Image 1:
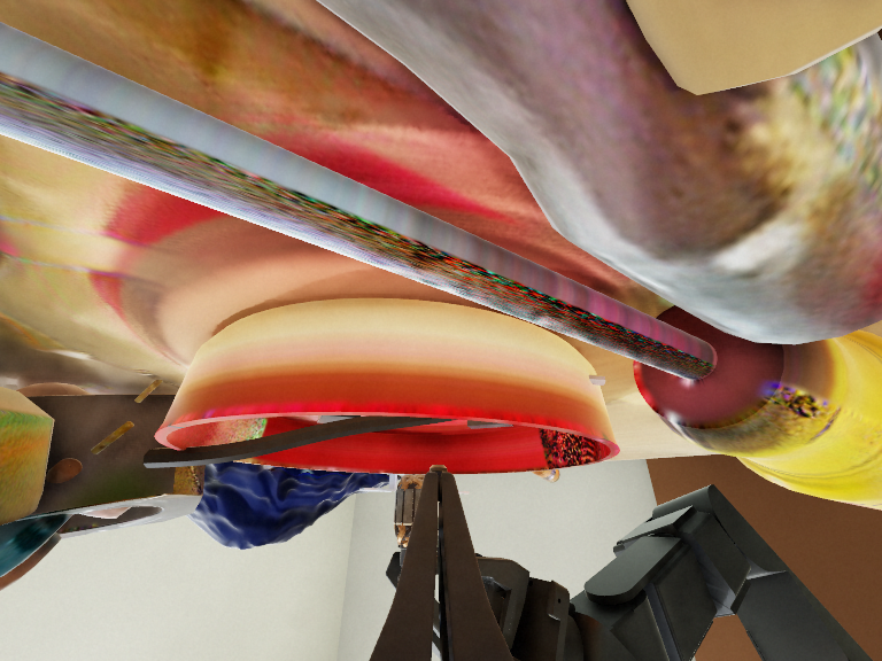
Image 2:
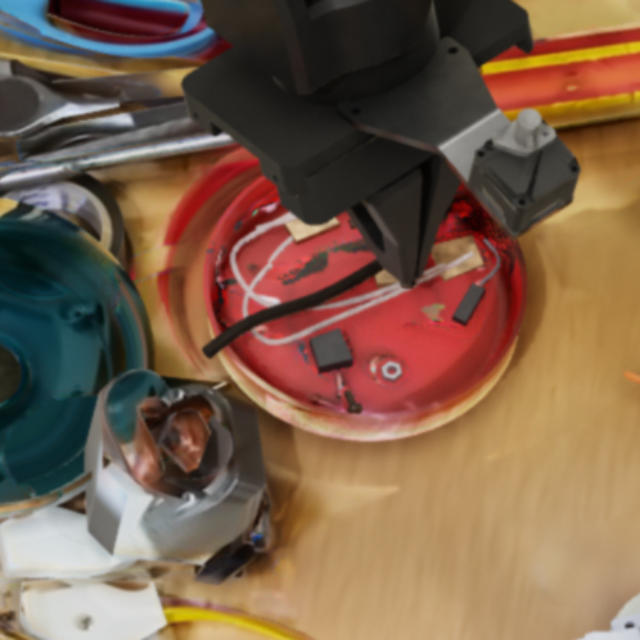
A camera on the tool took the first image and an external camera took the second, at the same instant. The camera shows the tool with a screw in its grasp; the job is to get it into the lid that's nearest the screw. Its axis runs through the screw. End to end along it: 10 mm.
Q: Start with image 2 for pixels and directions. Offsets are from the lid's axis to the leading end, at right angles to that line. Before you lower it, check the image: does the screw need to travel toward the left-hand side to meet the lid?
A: Yes
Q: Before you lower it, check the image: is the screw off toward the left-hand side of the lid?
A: No
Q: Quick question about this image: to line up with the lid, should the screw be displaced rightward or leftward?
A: It should be displaced leftward.
